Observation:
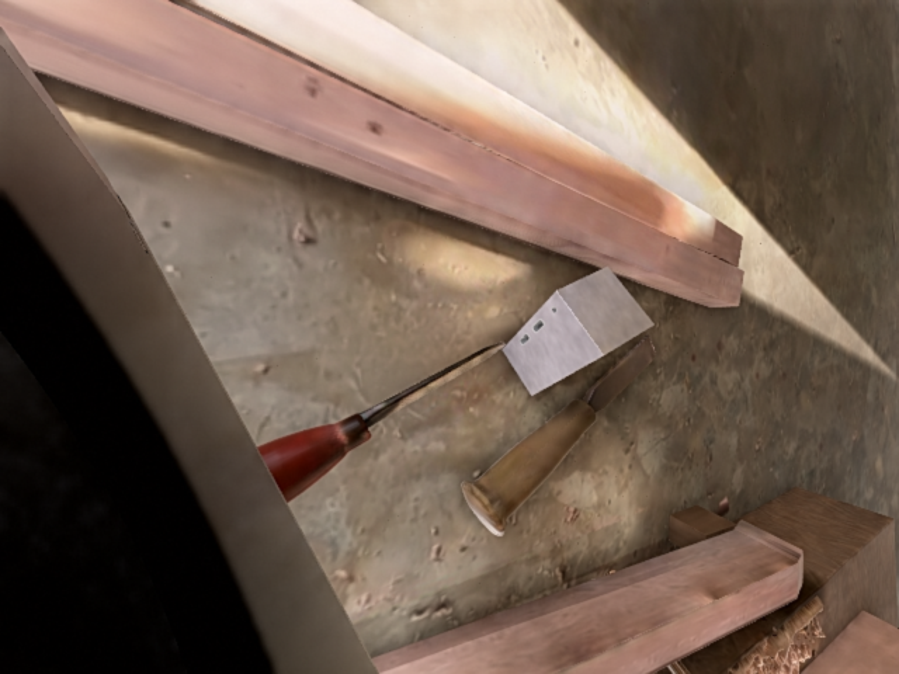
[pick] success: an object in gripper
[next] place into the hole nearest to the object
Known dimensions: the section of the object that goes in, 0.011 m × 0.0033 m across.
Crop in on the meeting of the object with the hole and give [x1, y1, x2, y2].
[410, 260, 560, 410]
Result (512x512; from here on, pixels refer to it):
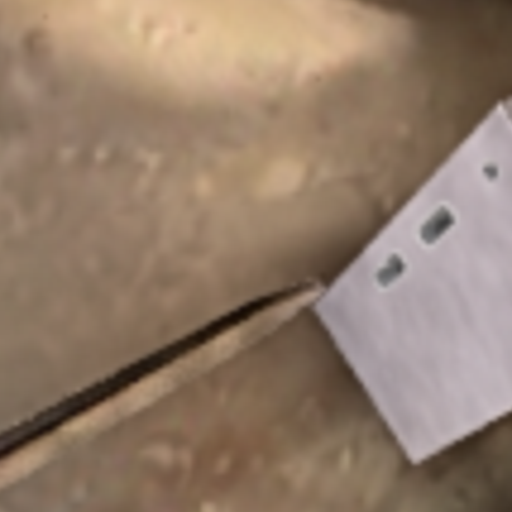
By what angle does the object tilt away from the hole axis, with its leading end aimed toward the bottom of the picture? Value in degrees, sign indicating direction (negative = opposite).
-1
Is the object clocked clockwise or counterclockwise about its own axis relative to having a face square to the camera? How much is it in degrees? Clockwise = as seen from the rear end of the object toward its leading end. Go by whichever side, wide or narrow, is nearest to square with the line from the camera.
Unclear from this view: probably between 3° clockwise and 28° counterclockwise. I'd look again from closer, or from another side.
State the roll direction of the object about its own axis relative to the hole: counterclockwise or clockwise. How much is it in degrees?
Can't tell exactly from this view: probably between 5° counterclockwise and 36° counterclockwise. I'd look again from closer, or from another side.
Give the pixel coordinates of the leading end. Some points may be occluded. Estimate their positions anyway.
[321, 284]
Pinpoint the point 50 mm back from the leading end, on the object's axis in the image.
[69, 420]
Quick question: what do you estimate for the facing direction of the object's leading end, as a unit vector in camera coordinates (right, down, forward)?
[0.84, -0.42, 0.34]
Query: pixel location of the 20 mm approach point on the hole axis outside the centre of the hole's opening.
[348, 270]
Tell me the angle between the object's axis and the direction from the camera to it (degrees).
62°
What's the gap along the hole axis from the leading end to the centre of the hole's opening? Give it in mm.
26 mm
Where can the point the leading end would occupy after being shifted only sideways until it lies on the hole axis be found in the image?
[321, 284]
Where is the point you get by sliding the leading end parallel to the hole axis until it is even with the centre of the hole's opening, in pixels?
[436, 226]
